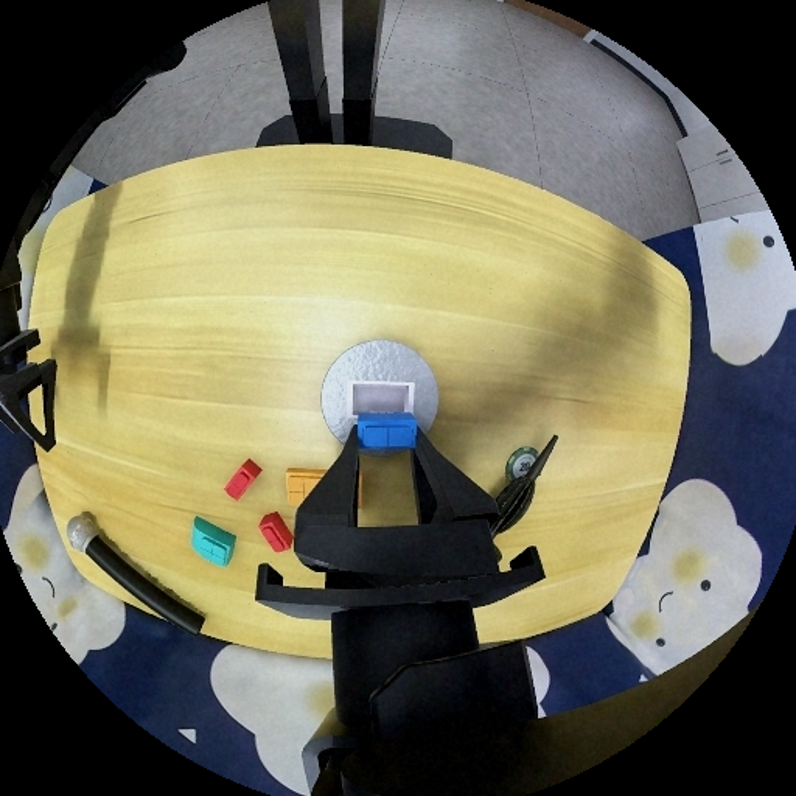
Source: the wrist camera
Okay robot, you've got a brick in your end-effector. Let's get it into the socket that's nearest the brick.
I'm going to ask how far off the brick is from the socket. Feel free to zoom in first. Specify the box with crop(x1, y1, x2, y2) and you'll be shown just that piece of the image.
crop(310, 360, 470, 520)
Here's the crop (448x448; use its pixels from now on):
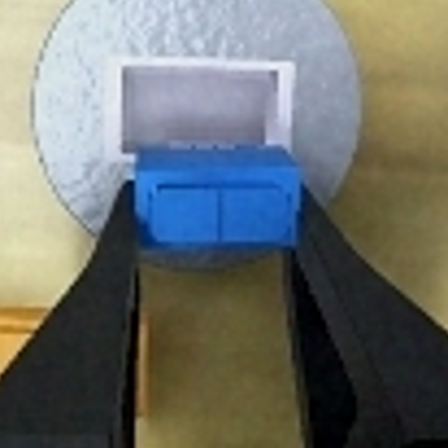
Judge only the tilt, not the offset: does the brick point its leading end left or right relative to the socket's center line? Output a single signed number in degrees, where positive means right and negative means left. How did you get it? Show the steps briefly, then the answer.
Leading end at [211, 182]
20 mm back along its center line: [218, 210]
If it were straight, that would be at [219, 208]
The difference has a component of 0.5 px left
At about 5.3 px/mm, that's 0.5 / 5.3 = 0.1 mm
Its back end leans asin(0.1 / 20) = 0° that way
Final answer: 0
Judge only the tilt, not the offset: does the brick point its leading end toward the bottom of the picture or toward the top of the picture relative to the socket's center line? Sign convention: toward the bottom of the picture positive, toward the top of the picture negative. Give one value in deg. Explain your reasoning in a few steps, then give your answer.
Leading end at [211, 182]
20 mm back along its center line: [218, 210]
If it were straight, that would be at [219, 208]
The difference has a component of 2.1 px toward the bottom of the picture
At about 5.16 px/mm, that's 2.1 / 5.16 = 0.4 mm
Its back end leans asin(0.4 / 20) = 1° that way, so its leading end points toward the top of the picture
Final answer: -1
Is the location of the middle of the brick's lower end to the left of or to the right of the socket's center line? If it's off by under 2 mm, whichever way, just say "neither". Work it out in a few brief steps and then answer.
Leading end at [211, 182], socket at [199, 111]
Gap along the axis ≈ 21.3 mm
Pushed straight in, it lands at [203, 160]
Its miss has a component of 4.1 px right
Scale that way ≈ 4.22 px/mm
Offset = 4.1 / 4.22 = 1.0 mm
Final answer: neither
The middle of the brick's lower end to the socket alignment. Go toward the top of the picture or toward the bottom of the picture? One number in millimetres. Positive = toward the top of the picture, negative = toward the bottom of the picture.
11.8
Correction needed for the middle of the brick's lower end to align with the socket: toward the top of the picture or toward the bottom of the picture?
Up
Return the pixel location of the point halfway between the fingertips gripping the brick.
[211, 199]
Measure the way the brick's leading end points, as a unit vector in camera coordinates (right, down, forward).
[-0.12, -0.17, 0.98]
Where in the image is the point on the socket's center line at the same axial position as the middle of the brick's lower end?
[205, 127]
